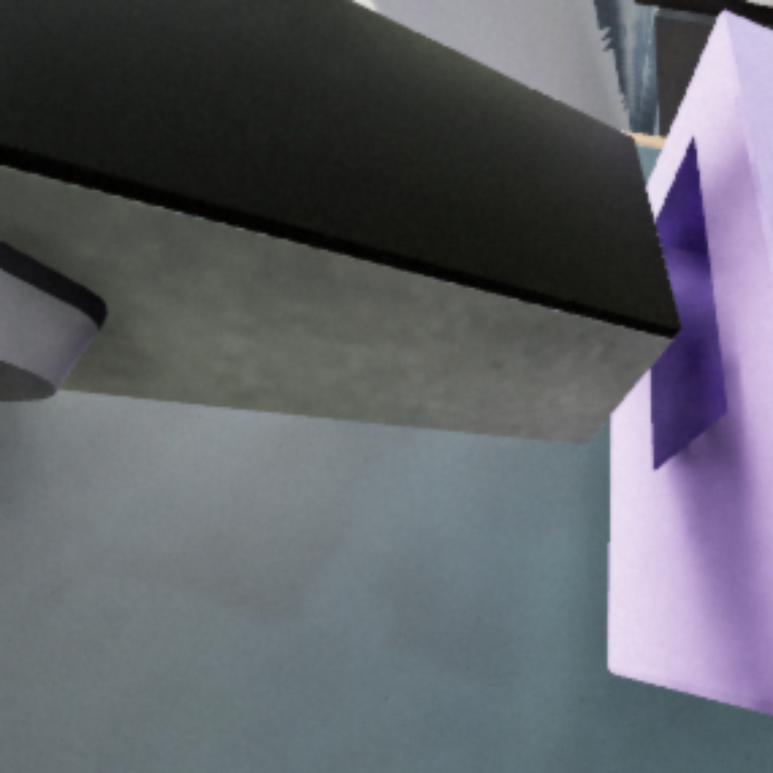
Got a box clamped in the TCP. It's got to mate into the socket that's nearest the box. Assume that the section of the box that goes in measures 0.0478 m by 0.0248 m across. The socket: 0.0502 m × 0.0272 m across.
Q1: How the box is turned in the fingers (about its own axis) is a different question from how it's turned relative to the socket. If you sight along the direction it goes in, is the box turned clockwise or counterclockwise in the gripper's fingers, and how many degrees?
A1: Counterclockwise, 14 degrees
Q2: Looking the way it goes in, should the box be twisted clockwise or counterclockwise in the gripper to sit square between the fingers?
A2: It should be twisted clockwise in the gripper.
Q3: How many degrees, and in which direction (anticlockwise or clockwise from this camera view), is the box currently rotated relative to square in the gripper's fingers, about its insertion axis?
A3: 14°, anticlockwise
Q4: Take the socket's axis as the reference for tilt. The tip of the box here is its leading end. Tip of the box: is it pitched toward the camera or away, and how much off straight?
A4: Away, 8°
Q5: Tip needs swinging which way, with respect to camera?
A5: Toward the camera.
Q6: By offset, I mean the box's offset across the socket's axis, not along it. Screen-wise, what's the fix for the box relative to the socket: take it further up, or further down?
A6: Take it further down on the screen.
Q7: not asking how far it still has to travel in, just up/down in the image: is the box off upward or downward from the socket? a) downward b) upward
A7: b
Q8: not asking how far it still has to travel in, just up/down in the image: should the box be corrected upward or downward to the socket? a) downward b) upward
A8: a
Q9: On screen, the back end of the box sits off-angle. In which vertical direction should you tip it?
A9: Down
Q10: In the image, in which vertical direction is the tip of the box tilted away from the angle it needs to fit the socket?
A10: Down
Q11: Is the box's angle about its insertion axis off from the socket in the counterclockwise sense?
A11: Yes.
